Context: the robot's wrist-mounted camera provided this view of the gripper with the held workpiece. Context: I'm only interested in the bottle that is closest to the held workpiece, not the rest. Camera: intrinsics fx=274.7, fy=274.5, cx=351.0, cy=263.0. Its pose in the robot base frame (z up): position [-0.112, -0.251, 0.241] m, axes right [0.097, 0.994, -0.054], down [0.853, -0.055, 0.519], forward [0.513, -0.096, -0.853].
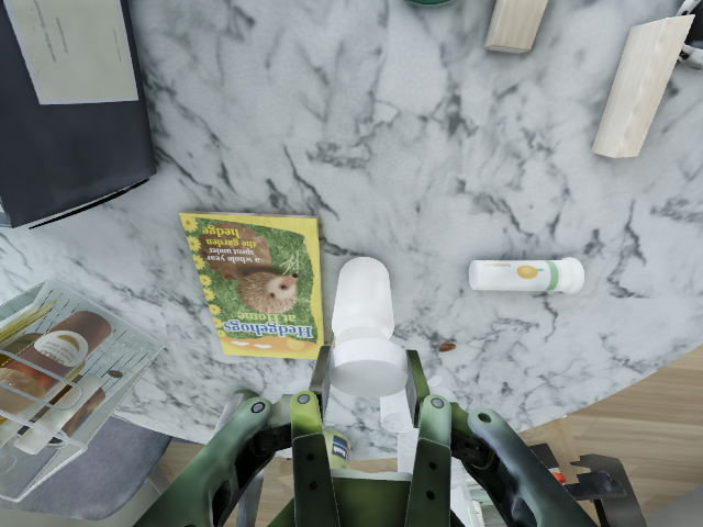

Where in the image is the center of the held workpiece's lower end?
(368, 359)
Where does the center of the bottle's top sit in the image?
(362, 345)
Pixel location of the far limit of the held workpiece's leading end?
(368, 378)
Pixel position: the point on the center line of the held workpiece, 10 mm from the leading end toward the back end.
(368, 375)
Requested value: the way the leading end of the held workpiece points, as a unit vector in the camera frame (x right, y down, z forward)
[0.05, -0.66, 0.75]
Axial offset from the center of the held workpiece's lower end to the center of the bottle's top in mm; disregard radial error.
33.7 mm
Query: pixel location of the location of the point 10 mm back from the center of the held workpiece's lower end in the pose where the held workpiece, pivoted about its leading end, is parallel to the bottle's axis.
(368, 374)
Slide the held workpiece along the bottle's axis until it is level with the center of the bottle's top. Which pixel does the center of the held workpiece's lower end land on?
(368, 321)
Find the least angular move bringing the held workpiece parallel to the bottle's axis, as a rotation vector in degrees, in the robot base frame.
[-1, -10, 0]
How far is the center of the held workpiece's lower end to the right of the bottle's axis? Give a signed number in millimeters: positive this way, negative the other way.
4.5
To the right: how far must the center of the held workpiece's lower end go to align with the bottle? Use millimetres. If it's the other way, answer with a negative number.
-4.5
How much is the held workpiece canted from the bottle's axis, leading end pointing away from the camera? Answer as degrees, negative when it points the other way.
-10
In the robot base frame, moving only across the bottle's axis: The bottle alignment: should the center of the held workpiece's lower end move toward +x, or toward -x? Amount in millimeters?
24.7 mm +x
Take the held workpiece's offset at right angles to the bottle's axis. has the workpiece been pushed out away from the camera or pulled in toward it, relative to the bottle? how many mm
pulled in toward the camera, 25.1 mm
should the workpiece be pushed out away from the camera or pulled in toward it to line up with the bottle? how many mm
pushed out away from the camera, 25.1 mm
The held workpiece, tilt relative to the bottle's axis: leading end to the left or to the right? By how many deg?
0 deg
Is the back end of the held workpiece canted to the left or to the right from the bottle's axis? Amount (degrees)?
0 deg
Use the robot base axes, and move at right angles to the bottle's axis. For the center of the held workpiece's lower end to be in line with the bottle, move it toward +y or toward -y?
-y
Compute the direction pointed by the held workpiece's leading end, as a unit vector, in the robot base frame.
[-0.18, 0.01, -0.98]
